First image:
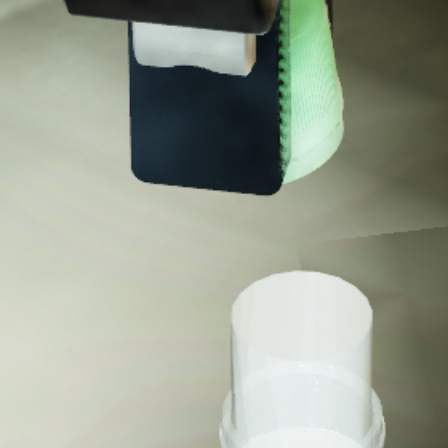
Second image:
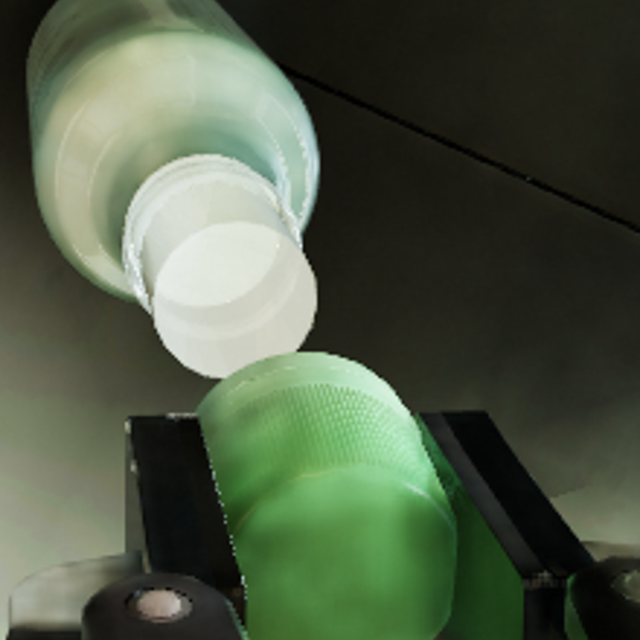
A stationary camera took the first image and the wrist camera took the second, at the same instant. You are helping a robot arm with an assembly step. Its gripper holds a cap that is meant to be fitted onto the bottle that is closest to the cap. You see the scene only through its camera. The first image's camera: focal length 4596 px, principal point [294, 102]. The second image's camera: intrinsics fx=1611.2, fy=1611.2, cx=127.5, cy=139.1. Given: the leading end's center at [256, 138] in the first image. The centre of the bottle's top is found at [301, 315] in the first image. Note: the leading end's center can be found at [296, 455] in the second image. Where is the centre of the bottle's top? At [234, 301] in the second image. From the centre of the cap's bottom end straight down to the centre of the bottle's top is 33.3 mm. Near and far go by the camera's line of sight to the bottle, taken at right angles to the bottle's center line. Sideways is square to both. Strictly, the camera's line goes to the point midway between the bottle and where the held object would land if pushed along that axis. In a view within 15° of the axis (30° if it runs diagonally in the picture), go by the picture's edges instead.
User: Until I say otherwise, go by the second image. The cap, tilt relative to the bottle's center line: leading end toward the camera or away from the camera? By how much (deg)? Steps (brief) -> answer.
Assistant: If it were straight, the cap would be seen about 26° from end-on
It's seen about 33° from end-on
Its rear end leans 33 - 26 = 7° away from the camera, so its leading end points toward the camera
Final answer: Toward, 7 degrees

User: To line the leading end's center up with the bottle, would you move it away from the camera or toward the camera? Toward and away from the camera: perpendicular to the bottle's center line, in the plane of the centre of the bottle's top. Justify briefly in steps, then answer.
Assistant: The second image: leading end at [296, 455], bottle at [234, 301]
The first image: leading end at [256, 138], bottle at [301, 315]
Let g be the gap along the axis, d the offset away from the second image's camera, and s the offset to the right in the second image
s ≈ -0.5 mm
In the second image it looks 17.6 mm out along the axis: 0.34 g + 0.94 d = 17.6
In the first image it looks 25.1 mm out along the axis: 0.77 g - 0.13 d - 0.62 s = 25.1
Solving: g = 33.3 mm, d = 6.7 mm
Final answer: Toward
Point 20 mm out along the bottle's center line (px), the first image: [301, 208]
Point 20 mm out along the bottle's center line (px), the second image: [258, 357]
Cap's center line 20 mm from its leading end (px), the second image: [331, 566]
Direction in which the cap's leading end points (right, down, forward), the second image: [-0.07, -0.34, 0.94]
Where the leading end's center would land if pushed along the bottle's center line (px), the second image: [250, 347]
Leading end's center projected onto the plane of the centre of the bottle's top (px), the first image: [258, 318]
